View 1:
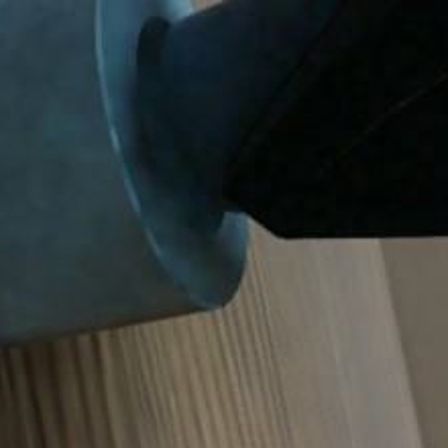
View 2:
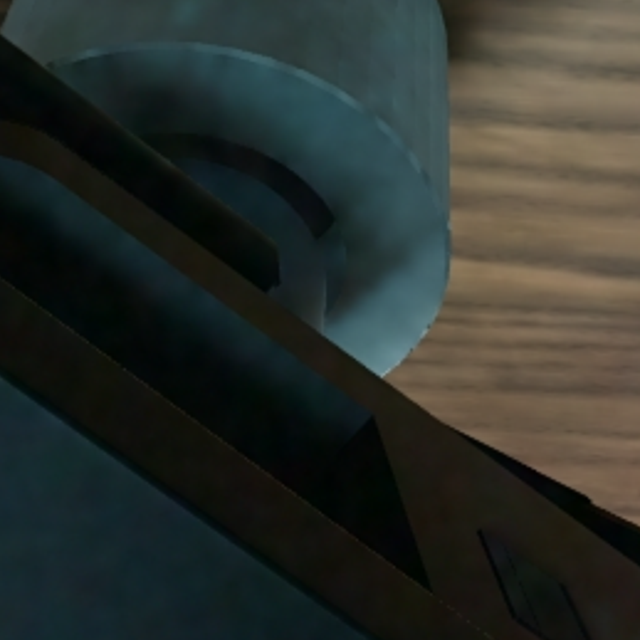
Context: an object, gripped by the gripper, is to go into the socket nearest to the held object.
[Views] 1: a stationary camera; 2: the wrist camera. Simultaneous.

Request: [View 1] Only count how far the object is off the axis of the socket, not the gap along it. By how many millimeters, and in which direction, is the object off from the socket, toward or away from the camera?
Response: 1.7 mm toward the camera

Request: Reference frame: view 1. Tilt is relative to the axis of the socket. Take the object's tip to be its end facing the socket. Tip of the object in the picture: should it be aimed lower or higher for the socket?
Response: higher

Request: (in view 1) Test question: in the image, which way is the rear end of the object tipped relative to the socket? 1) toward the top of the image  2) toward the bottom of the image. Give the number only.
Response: 1

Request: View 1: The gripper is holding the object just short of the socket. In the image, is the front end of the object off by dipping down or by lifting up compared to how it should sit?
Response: down

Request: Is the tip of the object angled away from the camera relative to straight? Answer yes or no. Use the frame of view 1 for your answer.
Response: yes

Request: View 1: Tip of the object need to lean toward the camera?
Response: Yes

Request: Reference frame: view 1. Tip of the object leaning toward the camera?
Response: No
